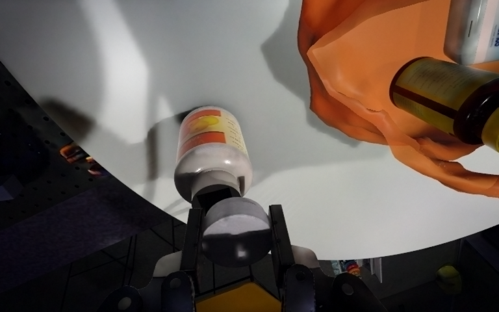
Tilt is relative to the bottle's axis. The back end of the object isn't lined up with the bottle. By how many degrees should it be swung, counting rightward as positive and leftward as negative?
+4°

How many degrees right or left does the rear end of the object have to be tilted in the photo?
4° right.

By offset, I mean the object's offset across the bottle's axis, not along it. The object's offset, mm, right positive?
10.0 mm

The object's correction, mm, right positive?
-10.0 mm

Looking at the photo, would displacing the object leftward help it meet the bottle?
Yes

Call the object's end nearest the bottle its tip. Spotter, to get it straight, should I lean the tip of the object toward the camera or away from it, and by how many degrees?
Toward the camera, 7°

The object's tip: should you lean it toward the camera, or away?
toward

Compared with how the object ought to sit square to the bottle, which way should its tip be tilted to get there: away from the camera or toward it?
Toward it
